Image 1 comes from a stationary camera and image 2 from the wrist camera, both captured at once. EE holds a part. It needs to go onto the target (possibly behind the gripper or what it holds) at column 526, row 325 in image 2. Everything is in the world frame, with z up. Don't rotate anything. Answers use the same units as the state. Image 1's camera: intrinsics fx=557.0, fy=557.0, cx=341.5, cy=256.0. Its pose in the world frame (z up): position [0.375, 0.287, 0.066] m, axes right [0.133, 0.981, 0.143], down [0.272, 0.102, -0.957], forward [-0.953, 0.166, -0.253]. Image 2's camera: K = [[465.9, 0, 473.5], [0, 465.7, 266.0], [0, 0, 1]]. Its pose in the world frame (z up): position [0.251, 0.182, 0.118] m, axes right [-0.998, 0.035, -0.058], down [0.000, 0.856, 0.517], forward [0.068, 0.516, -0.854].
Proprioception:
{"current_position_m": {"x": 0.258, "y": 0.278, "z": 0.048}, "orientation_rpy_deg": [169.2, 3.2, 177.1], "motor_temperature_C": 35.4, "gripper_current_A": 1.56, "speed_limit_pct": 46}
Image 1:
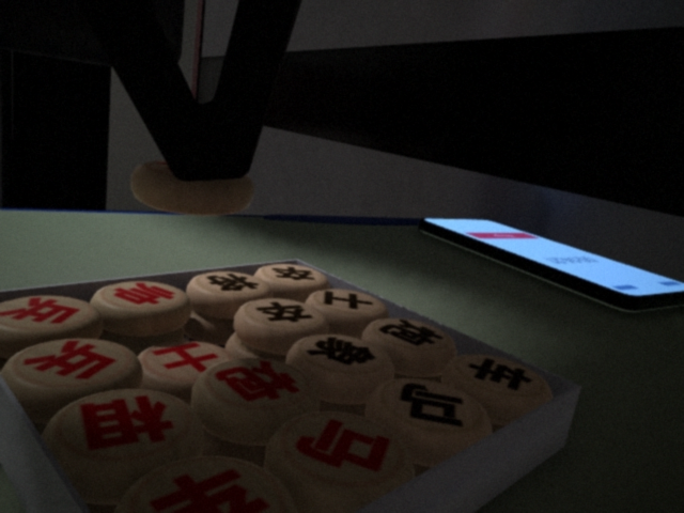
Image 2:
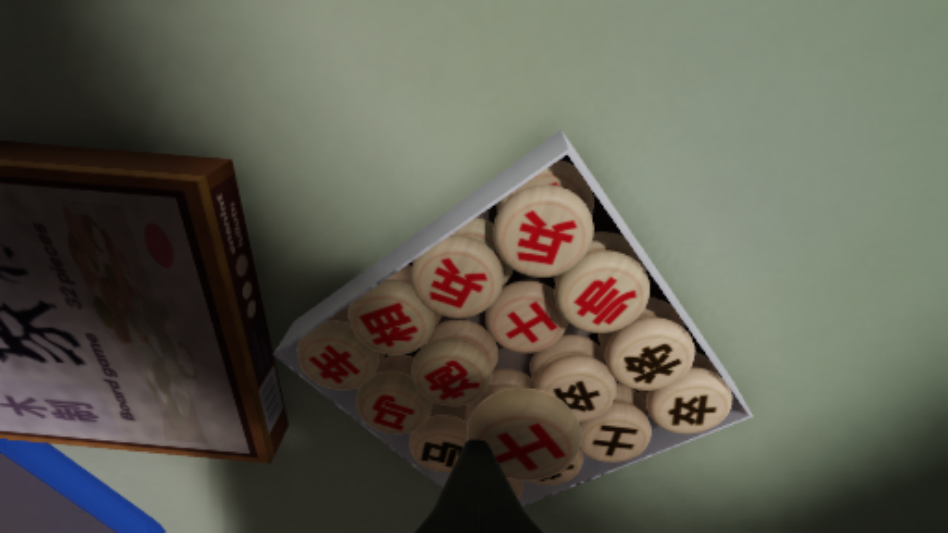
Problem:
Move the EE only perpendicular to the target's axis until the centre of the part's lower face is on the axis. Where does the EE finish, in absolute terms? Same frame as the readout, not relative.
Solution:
{"x": 0.256, "y": 0.279, "z": 0.048}
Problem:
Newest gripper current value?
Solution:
1.56 A
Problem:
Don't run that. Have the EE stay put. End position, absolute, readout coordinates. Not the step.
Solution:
{"x": 0.258, "y": 0.278, "z": 0.048}
